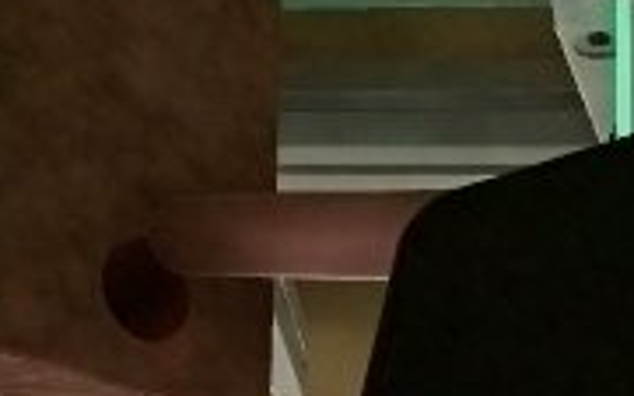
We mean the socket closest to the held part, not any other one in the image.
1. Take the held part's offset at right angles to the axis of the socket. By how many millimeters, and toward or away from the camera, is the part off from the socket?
3.3 mm away from the camera.

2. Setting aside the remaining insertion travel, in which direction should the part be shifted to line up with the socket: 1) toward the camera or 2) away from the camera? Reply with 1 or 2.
1

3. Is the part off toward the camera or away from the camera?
away from the camera

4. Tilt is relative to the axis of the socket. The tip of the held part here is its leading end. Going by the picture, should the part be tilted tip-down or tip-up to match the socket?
tip-down

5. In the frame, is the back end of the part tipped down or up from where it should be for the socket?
down

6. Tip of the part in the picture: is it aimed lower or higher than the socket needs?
higher

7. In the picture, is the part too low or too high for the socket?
It's too high in the picture.

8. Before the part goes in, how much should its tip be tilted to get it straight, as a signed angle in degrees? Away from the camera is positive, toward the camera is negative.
-8.4°
